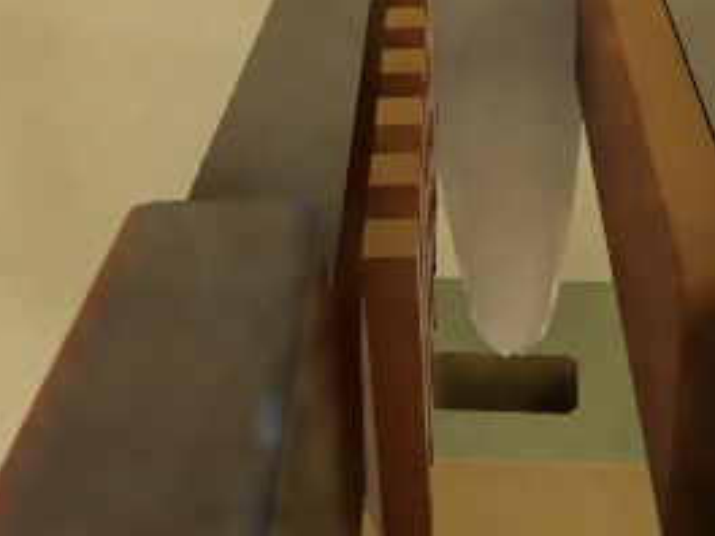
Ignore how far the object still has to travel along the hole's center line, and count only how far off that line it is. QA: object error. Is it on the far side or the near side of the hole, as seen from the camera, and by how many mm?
Near side, 15 mm
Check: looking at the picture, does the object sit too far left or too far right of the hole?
Too far right
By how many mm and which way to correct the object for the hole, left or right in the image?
1 mm left
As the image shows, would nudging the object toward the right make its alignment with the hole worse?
Yes
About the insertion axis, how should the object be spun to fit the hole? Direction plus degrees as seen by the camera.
CW 8°
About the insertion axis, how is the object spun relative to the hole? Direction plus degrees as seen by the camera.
CCW 8°
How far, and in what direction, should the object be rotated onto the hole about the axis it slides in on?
8 degrees clockwise
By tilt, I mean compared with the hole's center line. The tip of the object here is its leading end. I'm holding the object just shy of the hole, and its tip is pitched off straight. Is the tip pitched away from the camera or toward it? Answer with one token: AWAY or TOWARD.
TOWARD
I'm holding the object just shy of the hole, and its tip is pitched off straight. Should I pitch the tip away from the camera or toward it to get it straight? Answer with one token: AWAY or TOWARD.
AWAY
